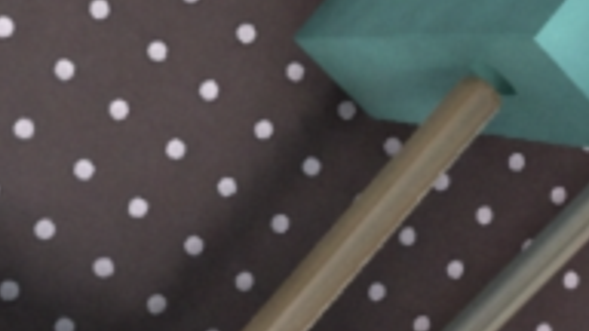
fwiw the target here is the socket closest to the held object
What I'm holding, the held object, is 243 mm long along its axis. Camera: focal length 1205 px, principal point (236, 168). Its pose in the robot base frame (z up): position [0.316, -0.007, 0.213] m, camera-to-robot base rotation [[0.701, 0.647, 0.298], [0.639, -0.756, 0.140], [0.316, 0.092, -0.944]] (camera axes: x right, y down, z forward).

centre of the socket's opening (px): (492, 78)
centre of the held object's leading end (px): (487, 85)
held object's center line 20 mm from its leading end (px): (392, 195)
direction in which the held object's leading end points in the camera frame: [0.66, -0.75, 0.07]
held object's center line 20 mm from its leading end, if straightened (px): (396, 196)
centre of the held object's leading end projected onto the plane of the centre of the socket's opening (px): (495, 75)
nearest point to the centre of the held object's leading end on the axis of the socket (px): (484, 88)
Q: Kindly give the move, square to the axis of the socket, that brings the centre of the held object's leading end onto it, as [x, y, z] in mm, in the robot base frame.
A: [0.8, 0.0, -1.8]
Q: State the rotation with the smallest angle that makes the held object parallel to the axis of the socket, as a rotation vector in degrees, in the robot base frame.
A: [-4, 0, 0]
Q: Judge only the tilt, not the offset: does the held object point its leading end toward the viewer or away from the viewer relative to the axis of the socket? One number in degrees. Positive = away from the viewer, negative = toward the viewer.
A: -4
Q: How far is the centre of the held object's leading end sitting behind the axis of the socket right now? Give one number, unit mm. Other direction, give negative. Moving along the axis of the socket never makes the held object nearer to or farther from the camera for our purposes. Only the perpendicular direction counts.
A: -1.9
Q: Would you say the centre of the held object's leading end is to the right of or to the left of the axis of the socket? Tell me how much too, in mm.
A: 0.0 mm
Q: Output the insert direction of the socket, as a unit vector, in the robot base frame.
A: [0.00, 1.00, 0.00]
